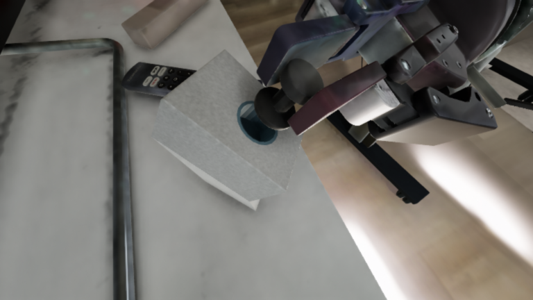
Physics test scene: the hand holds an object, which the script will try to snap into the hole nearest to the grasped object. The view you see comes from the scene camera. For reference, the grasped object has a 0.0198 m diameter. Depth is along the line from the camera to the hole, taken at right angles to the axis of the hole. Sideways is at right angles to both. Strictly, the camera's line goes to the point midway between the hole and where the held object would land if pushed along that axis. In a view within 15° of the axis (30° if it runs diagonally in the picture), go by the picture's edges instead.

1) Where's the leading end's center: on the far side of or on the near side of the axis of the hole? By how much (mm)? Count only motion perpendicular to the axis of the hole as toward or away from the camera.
near side, 0.5 mm
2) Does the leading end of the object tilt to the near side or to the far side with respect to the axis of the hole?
far side
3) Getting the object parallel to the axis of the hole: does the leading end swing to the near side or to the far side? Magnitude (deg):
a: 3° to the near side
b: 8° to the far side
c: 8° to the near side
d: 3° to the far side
c
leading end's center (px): (273, 110)
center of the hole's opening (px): (258, 122)
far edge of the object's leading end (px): (285, 100)
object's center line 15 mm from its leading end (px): (294, 89)
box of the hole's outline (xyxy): [240, 103, 275, 141]
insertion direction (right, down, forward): [-0.59, 0.35, 0.73]
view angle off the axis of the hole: 46°
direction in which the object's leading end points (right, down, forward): [-0.47, 0.31, 0.82]
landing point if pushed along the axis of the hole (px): (258, 122)
